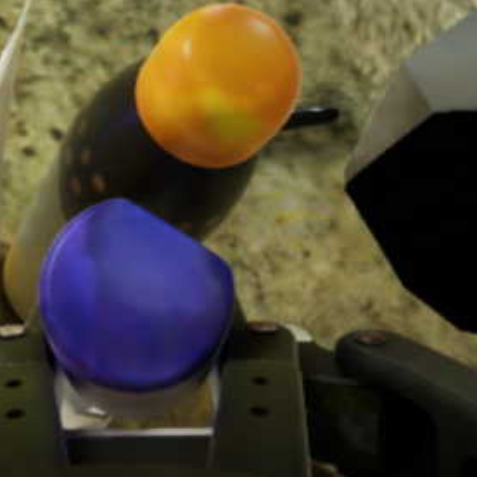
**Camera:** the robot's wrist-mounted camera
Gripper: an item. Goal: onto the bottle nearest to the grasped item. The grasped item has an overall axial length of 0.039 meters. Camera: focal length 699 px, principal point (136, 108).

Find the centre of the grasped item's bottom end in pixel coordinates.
(137, 331)

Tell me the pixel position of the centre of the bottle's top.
(95, 369)

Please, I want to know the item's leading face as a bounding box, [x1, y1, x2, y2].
[55, 253, 218, 418]

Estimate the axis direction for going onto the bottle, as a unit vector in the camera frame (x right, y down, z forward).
[-0.31, 0.45, 0.84]

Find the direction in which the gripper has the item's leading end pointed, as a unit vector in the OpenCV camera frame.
[0.00, 0.48, 0.88]

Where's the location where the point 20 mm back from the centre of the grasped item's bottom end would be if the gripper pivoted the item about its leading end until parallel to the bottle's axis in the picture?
(169, 312)

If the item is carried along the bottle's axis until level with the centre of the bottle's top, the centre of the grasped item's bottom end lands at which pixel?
(95, 355)

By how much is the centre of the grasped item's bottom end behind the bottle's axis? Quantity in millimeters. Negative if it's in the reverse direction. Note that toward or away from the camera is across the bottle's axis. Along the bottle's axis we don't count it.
+1.5

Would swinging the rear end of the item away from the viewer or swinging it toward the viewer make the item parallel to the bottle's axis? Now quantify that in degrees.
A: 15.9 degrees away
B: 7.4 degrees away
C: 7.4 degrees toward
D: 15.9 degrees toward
A

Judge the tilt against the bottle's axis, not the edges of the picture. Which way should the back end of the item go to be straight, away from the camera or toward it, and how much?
Away from the camera, 15.9 degrees.

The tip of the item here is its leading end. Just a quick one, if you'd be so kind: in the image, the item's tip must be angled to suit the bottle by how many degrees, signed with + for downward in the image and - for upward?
-9.3°
